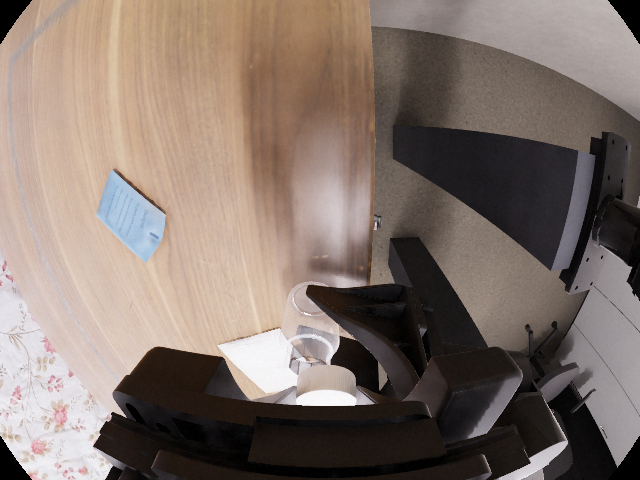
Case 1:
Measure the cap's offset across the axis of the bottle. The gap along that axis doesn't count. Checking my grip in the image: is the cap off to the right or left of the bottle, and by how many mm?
Right, 13.3 mm

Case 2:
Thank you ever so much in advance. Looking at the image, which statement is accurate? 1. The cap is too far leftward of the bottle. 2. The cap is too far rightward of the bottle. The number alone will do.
2

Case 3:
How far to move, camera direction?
5.7 mm away from the camera.
